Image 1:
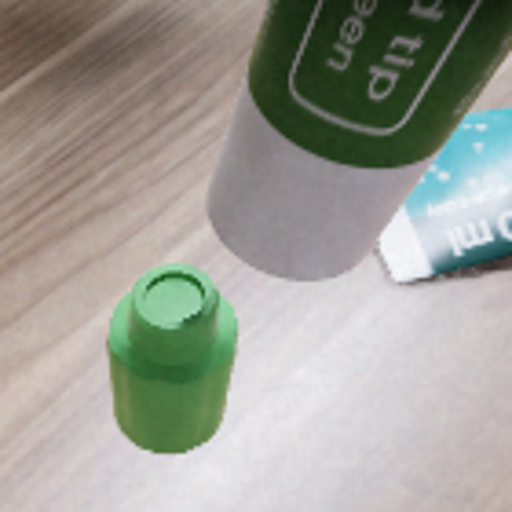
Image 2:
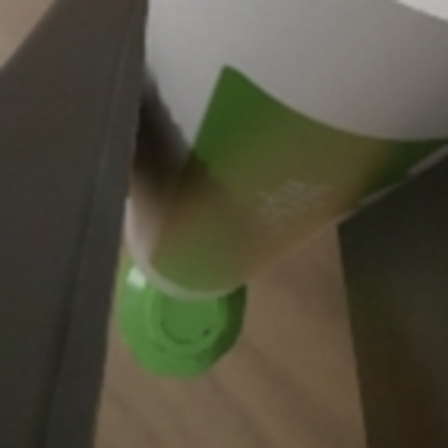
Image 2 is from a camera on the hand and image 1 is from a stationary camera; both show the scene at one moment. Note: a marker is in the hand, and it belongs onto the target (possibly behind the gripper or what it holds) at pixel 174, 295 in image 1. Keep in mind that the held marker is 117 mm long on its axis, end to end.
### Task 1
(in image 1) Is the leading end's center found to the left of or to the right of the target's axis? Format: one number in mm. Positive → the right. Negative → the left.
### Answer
10.8

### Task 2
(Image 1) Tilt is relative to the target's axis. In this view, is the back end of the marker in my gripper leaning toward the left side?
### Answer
No

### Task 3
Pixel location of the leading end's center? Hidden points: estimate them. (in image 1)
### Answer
[289, 214]

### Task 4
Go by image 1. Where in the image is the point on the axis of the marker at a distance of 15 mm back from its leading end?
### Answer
[358, 76]

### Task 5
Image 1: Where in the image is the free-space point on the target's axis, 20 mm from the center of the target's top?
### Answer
[181, 159]

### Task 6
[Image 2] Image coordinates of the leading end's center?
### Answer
[201, 214]

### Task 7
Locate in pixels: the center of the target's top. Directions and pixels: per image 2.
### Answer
[188, 309]

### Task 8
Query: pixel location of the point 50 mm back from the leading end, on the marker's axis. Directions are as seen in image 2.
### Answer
[267, 104]

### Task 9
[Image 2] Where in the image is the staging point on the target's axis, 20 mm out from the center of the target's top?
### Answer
[203, 337]

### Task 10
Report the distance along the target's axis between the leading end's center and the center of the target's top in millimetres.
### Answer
12.5 mm

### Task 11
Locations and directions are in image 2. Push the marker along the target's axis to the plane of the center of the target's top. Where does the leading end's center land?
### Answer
[192, 209]

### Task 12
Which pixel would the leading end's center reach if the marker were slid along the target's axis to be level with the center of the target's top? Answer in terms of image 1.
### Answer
[268, 293]

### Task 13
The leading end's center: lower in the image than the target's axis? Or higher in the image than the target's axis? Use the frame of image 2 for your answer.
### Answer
Higher

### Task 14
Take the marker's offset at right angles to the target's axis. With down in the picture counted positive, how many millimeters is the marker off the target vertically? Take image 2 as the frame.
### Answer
-10.9 mm
